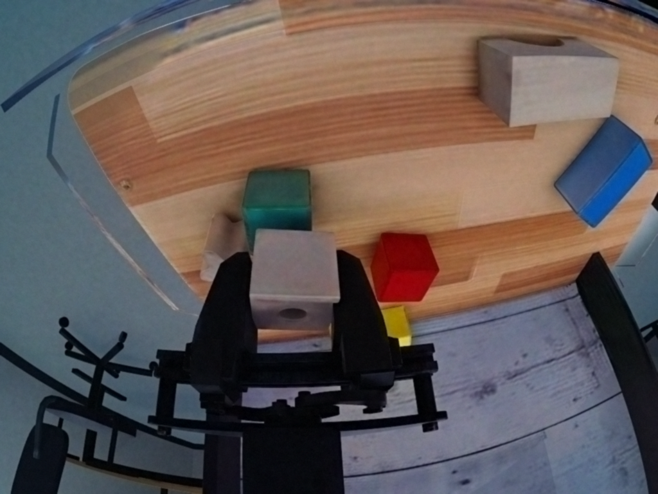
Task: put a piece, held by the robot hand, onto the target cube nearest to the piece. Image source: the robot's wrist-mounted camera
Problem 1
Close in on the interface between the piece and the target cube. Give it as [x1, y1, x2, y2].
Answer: [190, 180, 360, 350]
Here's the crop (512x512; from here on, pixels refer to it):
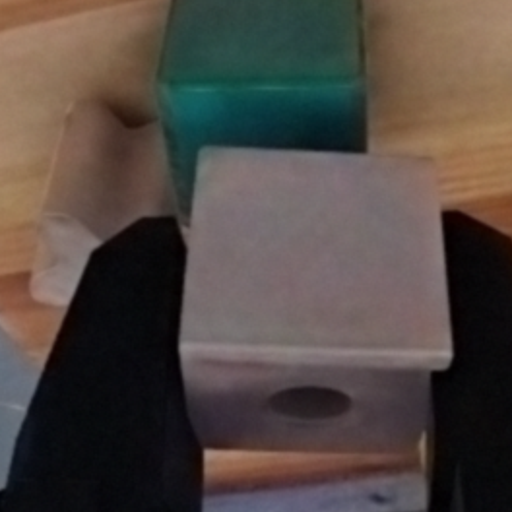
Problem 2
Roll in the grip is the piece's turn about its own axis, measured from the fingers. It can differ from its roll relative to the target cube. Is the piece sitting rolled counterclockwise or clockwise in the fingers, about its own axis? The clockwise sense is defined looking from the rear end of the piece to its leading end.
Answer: Clockwise
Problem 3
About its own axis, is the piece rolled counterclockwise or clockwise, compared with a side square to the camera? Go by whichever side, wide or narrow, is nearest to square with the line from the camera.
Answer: Clockwise
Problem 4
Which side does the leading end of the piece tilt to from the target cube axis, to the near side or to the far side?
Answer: Near side
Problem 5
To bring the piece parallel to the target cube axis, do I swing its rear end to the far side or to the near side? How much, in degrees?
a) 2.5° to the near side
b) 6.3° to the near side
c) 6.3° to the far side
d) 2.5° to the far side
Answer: b
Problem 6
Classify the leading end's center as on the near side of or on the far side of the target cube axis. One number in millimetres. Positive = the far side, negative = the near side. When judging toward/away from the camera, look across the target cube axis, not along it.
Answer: 1
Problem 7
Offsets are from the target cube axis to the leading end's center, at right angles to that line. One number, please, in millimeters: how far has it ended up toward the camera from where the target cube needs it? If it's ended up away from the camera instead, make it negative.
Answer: -1 mm
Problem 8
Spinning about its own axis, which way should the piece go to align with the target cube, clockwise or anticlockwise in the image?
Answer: It should go anticlockwise.
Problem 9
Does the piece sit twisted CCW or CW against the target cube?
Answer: It sits twisted 5.8° CW.
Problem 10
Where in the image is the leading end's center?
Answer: [311, 216]
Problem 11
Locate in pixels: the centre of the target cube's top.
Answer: [265, 162]
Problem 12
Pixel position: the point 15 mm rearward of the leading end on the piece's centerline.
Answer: [310, 310]
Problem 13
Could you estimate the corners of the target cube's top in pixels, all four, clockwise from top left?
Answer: [151, 86], [367, 80], [366, 228], [180, 232]
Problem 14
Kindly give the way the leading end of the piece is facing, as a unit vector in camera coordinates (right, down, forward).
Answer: [-0.05, -0.80, 0.60]
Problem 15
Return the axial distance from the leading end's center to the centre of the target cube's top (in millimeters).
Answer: 10
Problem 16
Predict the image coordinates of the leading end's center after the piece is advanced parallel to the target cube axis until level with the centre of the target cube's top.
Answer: [311, 167]
